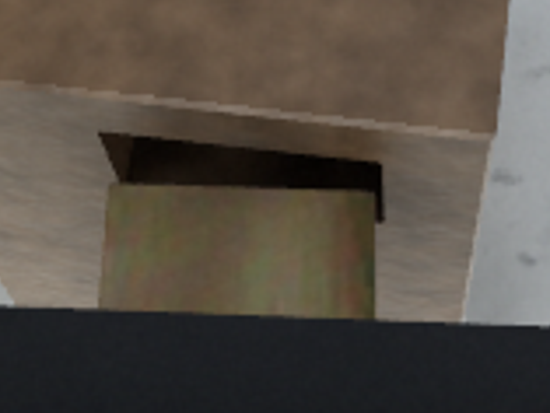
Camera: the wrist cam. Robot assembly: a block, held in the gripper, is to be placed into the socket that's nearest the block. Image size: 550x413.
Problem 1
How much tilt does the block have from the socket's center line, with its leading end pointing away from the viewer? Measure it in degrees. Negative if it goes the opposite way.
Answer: +5
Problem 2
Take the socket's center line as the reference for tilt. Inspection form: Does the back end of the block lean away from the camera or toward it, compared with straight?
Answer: The back end leans 5° toward the camera.
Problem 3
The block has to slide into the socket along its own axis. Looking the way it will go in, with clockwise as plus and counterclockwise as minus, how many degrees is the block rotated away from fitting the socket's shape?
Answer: +4°
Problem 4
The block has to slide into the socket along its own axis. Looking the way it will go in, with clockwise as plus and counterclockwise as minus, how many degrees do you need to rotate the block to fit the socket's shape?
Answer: -4°
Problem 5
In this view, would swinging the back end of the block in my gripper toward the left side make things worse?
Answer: No
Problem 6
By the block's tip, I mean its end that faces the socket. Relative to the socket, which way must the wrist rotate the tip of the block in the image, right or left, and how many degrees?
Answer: Right, 7 degrees
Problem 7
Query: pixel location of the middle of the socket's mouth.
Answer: [246, 179]
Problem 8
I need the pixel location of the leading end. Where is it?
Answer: [243, 216]
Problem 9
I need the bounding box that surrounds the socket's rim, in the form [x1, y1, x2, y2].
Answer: [97, 130, 384, 223]
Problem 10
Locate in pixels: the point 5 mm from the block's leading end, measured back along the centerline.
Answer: [241, 269]
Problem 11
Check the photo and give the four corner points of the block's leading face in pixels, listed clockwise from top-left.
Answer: [107, 180], [378, 189], [367, 248], [117, 241]
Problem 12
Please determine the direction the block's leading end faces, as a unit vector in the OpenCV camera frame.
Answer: [0.01, -0.89, 0.45]
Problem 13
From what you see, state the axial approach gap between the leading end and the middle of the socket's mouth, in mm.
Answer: 3.5 mm
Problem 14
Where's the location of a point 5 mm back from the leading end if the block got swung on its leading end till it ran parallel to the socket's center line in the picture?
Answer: [234, 270]
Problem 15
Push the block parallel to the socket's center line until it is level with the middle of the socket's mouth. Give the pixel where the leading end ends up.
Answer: [249, 179]
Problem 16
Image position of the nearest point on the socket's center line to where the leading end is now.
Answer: [240, 216]
